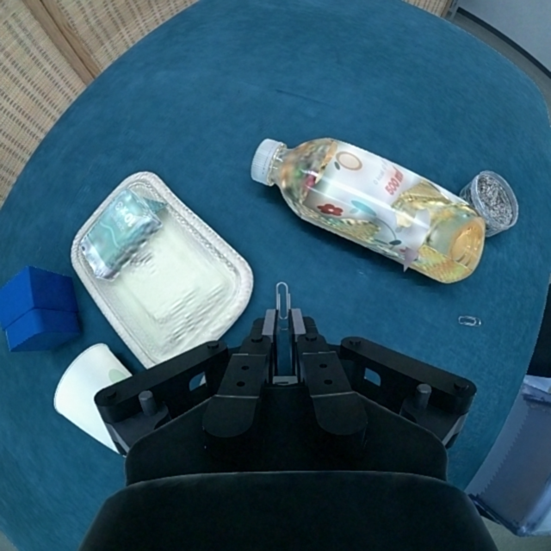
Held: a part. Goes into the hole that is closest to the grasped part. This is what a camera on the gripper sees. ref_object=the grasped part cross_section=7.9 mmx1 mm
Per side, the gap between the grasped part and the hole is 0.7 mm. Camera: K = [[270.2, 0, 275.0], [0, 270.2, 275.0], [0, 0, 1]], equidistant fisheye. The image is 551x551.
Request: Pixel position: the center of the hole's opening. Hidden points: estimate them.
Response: (281, 382)
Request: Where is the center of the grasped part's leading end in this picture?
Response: (284, 330)
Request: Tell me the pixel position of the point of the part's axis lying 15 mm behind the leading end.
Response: (283, 305)
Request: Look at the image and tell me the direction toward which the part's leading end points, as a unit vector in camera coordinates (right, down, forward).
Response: [0.03, 1.00, -0.02]
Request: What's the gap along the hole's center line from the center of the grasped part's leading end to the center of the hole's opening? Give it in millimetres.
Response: 38.1 mm
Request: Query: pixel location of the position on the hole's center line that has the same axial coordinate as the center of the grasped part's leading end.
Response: (280, 329)
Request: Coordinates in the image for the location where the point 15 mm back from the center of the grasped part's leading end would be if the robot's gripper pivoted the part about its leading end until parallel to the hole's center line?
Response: (283, 306)
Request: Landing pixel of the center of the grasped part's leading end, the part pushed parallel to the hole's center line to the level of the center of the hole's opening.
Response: (284, 383)
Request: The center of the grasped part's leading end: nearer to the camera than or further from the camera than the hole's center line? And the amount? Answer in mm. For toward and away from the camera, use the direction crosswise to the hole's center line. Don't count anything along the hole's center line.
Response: 1.3 mm nearer
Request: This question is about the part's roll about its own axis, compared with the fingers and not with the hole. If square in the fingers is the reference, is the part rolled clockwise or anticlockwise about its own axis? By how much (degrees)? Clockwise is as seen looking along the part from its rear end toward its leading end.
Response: Can't tell exactly from this view: probably between 25 degrees clockwise and 10 degrees anticlockwise. I'd look again from closer, or from another side.
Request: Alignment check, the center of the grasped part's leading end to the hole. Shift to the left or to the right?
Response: left
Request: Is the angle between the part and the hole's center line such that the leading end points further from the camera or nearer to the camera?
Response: nearer
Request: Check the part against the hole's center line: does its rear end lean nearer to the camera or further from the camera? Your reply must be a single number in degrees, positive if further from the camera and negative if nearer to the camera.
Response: 12
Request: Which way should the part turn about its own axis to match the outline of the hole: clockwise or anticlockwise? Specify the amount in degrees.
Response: Unclear from this view: probably between 17 degrees clockwise and 18 degrees anticlockwise. I'd look again from closer, or from another side.
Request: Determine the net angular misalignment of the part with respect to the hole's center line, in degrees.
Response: 12
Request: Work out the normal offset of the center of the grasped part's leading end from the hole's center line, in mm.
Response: 2.5
